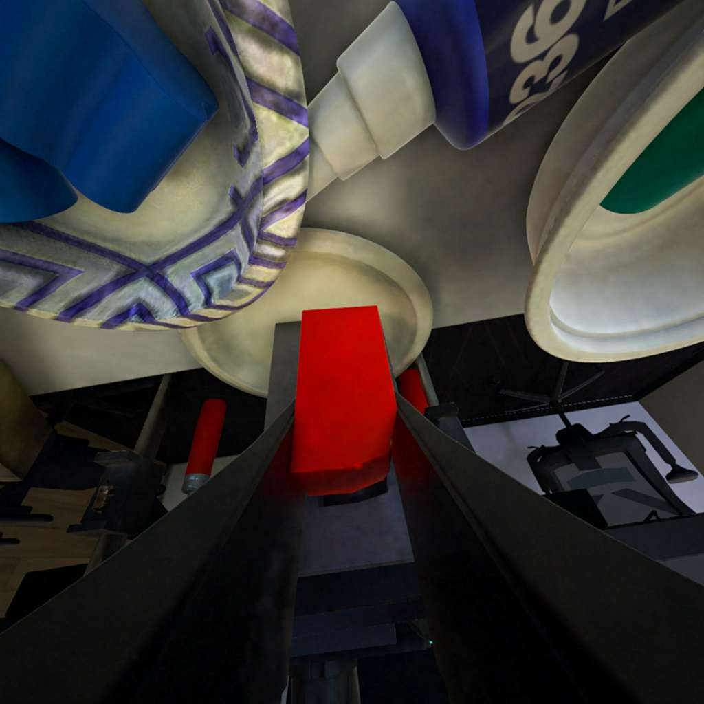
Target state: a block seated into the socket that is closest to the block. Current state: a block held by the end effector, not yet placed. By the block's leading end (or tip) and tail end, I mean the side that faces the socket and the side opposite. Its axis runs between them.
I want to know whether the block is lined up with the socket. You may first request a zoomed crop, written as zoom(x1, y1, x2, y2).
zoom(230, 280, 500, 550)
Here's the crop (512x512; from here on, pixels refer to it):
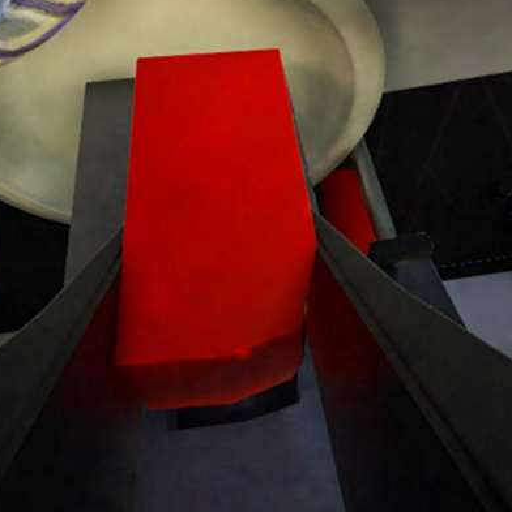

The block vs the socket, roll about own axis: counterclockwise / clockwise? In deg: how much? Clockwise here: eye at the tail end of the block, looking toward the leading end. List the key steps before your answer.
Across its leading end, its midline runs from (153, 254) to (291, 243)
Matched to the socket, that would run from (153, 256) to (290, 241)
So it's rolled about 2° clockwise
So: 2° clockwise

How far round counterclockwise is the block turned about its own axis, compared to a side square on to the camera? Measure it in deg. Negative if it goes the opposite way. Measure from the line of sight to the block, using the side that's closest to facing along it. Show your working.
Across its leading end, its midline runs from (153, 254) to (291, 243)
Square to the camera, that would run from (153, 256) to (290, 241)
So it's rolled about 2° clockwise
So: -2

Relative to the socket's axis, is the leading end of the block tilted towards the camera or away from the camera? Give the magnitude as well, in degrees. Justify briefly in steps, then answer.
If it were straight, the block would be seen about 26° from end-on
It's seen about 26° from end-on
Its tail end leans 26 - 26 = 0°
So: 0°

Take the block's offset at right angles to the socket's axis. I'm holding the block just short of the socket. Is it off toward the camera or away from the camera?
It's off toward the camera.

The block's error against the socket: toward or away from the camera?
Toward
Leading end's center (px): (222, 249)
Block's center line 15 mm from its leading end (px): (218, 212)
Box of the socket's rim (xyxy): [162, 173, 302, 427]
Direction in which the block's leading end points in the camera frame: [0.03, 0.63, 0.78]
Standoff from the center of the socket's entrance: 22.0 mm
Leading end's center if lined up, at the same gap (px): (223, 241)
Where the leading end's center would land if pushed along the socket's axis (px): (227, 289)
